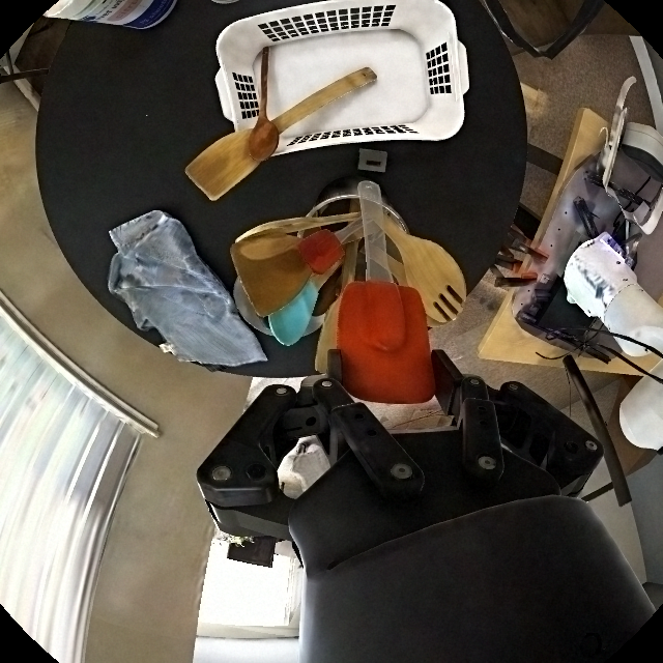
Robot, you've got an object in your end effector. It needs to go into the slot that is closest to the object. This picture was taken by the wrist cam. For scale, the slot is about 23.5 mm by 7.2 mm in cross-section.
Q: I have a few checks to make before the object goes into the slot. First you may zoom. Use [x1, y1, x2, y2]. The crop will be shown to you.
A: [320, 120, 430, 230]
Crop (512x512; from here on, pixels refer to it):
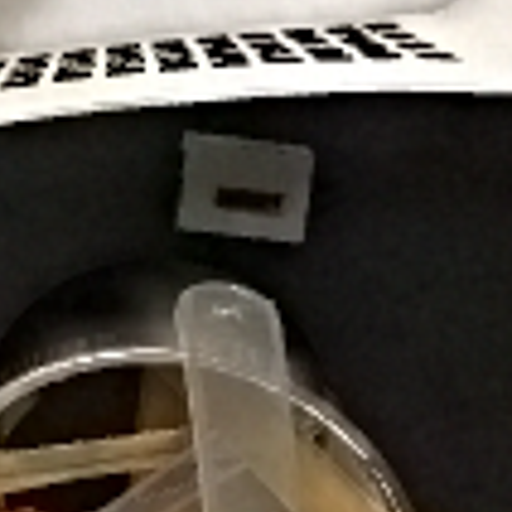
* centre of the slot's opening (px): (250, 201)
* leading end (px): (222, 290)
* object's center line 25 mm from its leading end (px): (229, 335)
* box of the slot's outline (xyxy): [214, 188, 285, 215]
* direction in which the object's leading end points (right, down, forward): [0.04, -0.80, 0.59]

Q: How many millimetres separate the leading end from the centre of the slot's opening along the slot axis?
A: Hard to tell from nearly end-on: probably 108 to 156 mm. A look from the side would help.
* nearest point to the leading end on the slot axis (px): (291, 287)
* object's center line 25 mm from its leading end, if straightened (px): (228, 314)
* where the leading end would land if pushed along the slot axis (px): (200, 203)

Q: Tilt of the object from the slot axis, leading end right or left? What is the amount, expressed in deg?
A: 1 degree left

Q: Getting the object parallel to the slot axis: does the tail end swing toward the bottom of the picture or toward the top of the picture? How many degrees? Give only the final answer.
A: 12 degrees up

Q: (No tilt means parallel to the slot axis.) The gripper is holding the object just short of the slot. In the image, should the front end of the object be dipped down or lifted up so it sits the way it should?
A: down

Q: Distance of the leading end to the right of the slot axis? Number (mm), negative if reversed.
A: -16

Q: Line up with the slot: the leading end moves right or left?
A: right
